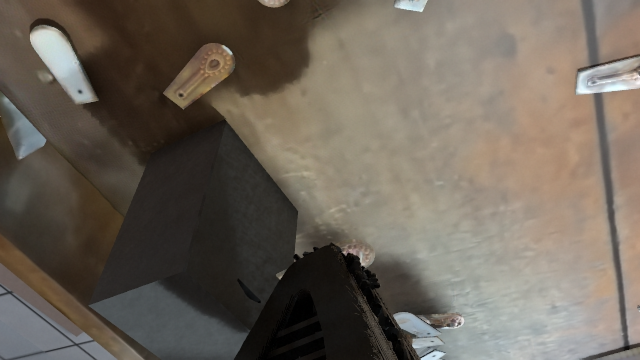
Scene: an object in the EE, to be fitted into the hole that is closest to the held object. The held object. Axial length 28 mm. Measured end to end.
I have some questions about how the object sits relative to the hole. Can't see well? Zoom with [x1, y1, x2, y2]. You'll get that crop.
[180, 130, 410, 360]
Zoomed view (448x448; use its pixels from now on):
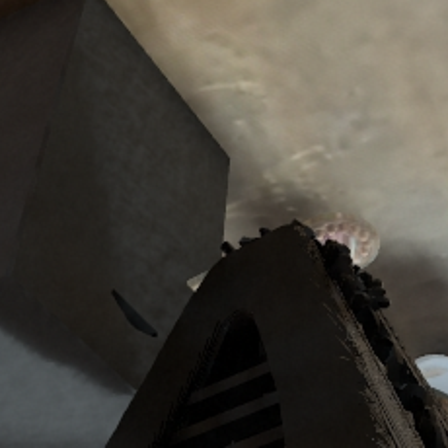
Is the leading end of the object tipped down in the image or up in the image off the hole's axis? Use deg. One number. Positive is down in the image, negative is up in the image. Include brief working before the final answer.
Leading end at [204, 298]
20 mm back along its center line: [323, 250]
If it were straight, that would be at [328, 257]
The difference has a component of 8.5 px up in the image
At about 7.36 px/mm, that's 8.5 / 7.36 = 1.2 mm
Its rear end leans asin(1.2 / 20) = 3° that way, so its leading end points down in the image
Final answer: +3
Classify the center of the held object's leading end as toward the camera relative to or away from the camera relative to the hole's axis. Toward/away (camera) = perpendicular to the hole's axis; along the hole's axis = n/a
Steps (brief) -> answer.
Leading end at [204, 298], hole at [134, 318]
Gap along the axis ≈ 13.4 mm
Pushed straight in, it lands at [127, 323]
Its miss has a component of 8.0 px toward the camera
Scale that way ≈ 3.47 px/mm
Offset = 8.0 / 3.47 = 2.3 mm
Final answer: toward
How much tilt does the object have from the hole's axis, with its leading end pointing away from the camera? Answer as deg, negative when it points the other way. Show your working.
If it were straight, the object would be seen about 63° from end-on
It's seen about 60° from end-on
Its rear end leans 63 - 60 = 3° toward the camera, so its leading end points away from the camera
Final answer: +3
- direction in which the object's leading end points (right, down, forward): [-0.84, 0.40, 0.38]
